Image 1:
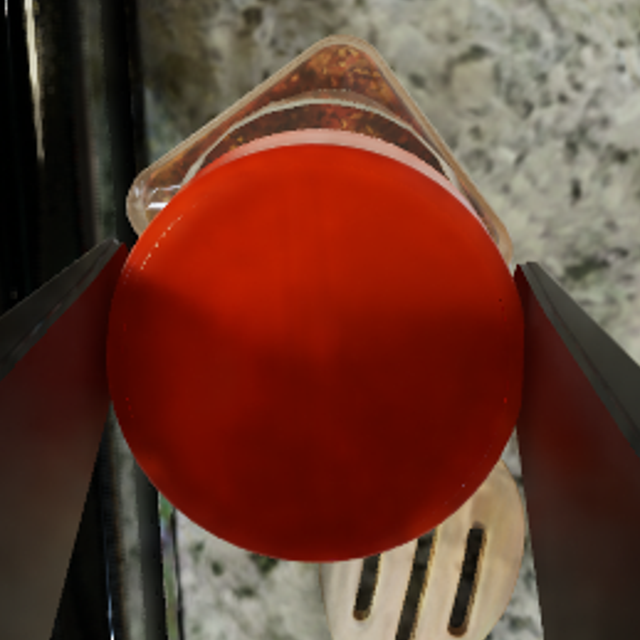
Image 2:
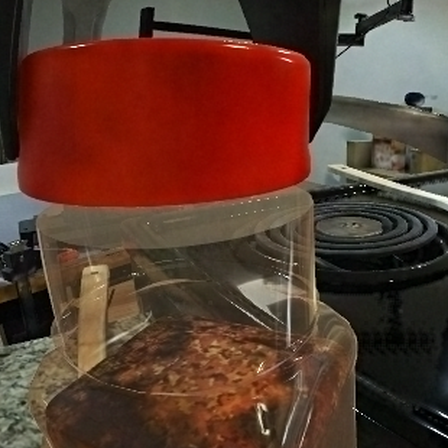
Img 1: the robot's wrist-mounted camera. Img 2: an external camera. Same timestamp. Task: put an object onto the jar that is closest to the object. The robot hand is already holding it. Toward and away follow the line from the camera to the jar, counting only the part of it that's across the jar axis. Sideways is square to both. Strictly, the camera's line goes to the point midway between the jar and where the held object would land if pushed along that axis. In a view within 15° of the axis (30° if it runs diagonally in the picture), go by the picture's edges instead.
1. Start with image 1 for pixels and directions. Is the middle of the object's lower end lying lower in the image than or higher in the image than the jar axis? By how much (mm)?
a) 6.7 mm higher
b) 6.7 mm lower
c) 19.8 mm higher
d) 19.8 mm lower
b
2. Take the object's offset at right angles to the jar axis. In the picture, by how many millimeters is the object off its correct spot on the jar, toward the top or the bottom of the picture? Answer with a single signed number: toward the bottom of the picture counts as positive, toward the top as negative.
+6.7 mm
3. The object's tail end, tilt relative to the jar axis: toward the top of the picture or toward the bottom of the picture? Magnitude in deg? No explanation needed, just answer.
0.1° up
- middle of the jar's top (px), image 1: (321, 268)
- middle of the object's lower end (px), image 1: (318, 317)
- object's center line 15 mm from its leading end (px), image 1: (316, 344)
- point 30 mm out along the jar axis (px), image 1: (319, 316)
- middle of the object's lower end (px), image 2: (164, 172)
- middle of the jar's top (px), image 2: (173, 200)
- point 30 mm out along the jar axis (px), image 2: (172, 29)
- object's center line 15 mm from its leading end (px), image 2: (163, 93)
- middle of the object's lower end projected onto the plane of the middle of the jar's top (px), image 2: (165, 193)
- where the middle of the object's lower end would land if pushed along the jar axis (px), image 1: (318, 310)
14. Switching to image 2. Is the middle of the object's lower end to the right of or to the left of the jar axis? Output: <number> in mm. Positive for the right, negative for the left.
-1.4
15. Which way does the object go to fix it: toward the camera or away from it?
Toward the camera, 6.5 mm.
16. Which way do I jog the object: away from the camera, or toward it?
toward
